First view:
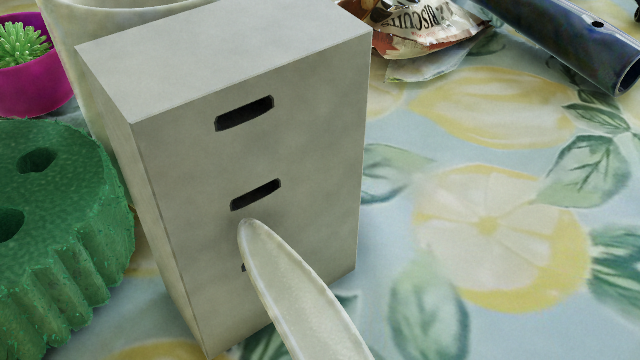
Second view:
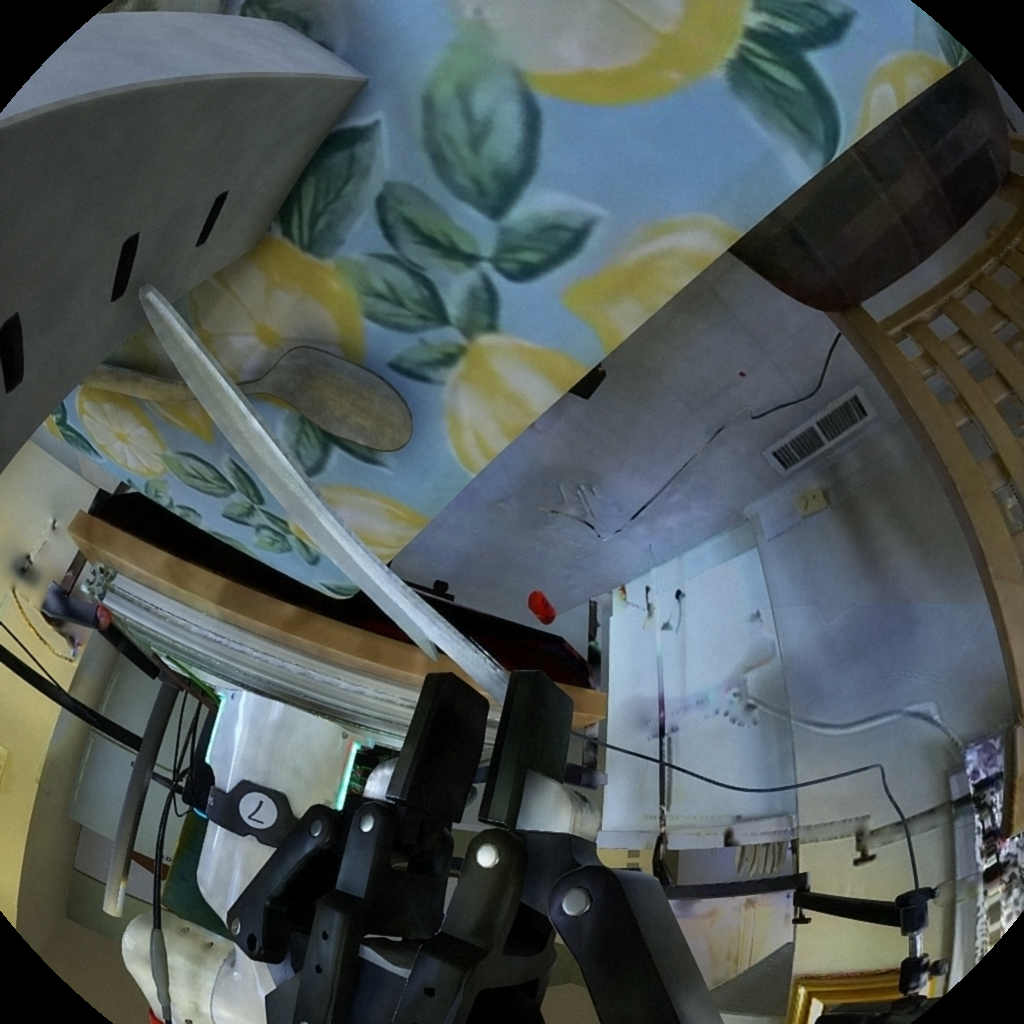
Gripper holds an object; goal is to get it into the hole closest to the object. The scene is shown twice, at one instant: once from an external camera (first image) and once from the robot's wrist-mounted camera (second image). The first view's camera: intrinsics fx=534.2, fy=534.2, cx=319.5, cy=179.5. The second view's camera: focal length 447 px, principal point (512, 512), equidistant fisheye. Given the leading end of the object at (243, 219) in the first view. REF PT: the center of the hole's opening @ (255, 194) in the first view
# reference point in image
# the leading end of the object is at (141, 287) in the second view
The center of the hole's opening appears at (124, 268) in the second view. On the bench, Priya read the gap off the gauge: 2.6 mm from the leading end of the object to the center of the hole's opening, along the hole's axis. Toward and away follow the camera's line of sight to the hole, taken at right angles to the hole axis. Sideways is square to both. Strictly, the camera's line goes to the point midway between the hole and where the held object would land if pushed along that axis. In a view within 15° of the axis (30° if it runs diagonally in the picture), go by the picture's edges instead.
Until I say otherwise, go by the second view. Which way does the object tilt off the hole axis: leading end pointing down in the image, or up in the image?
Up
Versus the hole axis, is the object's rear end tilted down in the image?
Yes
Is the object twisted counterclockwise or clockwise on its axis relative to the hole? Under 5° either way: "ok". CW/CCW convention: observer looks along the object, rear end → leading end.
Counterclockwise
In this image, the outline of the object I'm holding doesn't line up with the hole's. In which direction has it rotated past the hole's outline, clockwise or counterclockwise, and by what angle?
Counterclockwise, 8°.
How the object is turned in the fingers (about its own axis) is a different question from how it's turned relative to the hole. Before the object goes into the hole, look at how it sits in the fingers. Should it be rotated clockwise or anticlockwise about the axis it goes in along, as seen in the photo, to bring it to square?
It should be rotated clockwise.
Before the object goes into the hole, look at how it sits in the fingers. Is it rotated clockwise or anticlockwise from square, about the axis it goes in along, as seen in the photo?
It's rotated anticlockwise from square.
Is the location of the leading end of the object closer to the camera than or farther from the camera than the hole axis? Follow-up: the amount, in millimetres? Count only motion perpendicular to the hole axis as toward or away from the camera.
Farther, 7 mm
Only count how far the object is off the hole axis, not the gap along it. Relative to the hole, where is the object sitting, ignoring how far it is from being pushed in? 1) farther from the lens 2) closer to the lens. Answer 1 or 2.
1
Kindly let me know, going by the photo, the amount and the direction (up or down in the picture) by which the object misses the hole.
Down, 1 mm
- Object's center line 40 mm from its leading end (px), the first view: (305, 317)
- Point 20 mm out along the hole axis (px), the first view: (295, 241)
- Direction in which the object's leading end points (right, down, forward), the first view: [-0.44, -0.48, 0.76]
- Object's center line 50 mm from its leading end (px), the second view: (281, 469)
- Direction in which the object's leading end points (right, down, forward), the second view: [-0.55, -0.72, -0.43]
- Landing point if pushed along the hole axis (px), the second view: (133, 281)
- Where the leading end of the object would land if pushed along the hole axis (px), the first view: (239, 213)
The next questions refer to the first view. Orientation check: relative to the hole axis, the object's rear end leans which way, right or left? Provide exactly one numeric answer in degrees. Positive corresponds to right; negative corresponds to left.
-4
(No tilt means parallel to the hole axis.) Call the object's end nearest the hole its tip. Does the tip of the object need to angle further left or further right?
Further left
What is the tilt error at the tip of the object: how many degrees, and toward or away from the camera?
14° away from the camera
